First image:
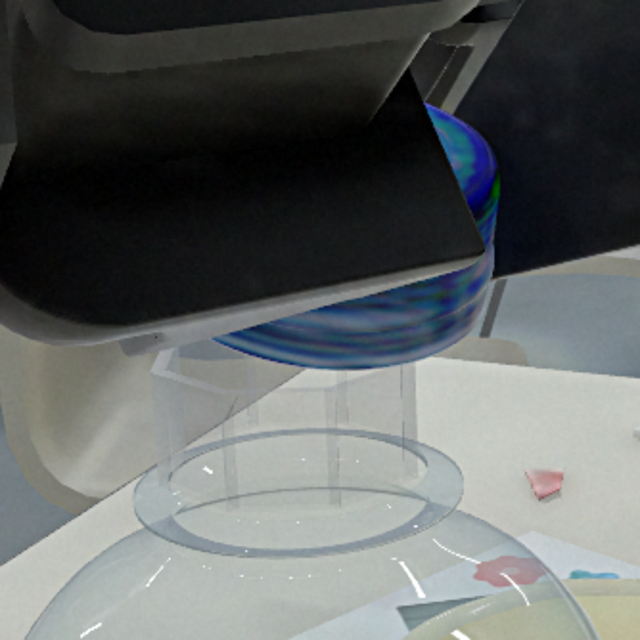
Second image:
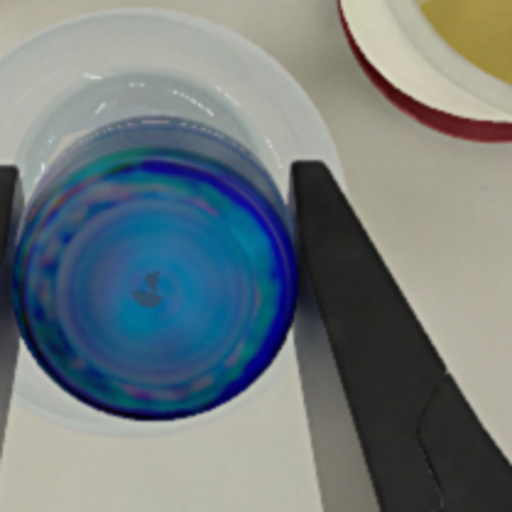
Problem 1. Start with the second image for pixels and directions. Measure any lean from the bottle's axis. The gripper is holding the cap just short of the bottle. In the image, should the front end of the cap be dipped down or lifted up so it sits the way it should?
down

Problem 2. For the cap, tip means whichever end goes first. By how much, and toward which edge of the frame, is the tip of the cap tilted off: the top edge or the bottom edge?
16° toward the top edge

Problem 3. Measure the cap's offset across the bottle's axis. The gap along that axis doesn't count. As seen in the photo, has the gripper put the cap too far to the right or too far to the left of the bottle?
It has put it too far to the right.

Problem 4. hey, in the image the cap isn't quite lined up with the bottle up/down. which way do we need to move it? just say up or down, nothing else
up
